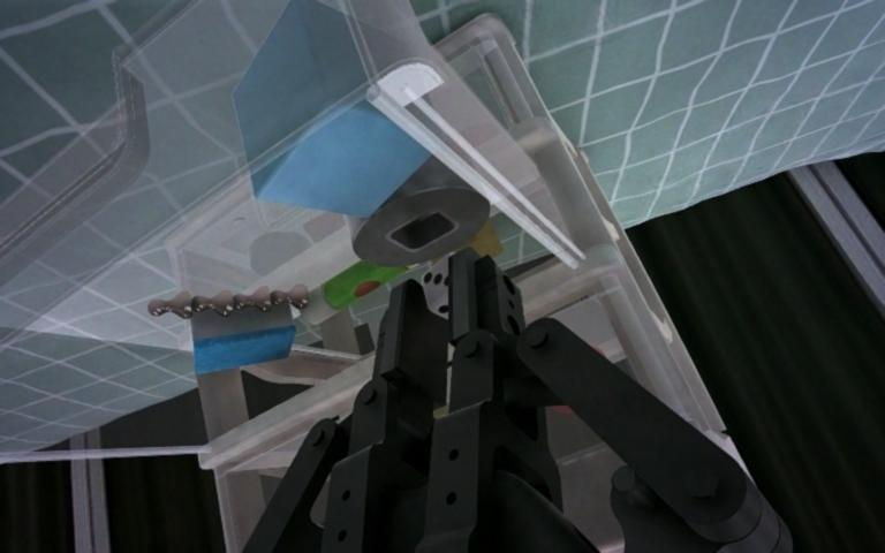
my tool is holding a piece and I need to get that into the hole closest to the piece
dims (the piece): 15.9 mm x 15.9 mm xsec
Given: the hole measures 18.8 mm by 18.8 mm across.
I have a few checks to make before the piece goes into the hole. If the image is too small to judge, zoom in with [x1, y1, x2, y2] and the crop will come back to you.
[350, 180, 510, 340]
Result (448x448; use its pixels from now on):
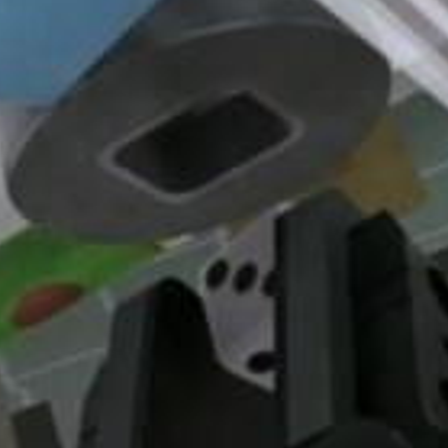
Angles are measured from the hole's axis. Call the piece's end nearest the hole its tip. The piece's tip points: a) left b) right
b
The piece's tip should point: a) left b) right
a
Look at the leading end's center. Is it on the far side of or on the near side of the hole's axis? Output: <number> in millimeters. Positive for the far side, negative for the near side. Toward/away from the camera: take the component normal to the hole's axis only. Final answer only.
0
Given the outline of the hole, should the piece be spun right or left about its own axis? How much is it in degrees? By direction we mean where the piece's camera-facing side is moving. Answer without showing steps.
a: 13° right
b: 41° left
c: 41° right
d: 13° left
a
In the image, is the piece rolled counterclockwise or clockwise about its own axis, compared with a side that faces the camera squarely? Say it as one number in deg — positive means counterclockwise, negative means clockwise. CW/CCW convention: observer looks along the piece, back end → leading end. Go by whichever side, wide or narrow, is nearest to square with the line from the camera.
33
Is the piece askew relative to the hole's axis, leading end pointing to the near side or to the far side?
Far side
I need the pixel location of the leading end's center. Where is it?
(279, 256)
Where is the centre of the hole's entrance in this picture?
(204, 144)
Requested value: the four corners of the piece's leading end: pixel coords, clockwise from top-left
(188, 269), (279, 189), (368, 242), (279, 317)
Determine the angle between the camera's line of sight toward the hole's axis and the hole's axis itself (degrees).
62°
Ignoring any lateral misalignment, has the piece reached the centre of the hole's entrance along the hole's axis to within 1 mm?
No
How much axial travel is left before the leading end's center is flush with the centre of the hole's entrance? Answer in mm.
18 mm
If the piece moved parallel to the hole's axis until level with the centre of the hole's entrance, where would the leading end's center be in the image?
(233, 131)
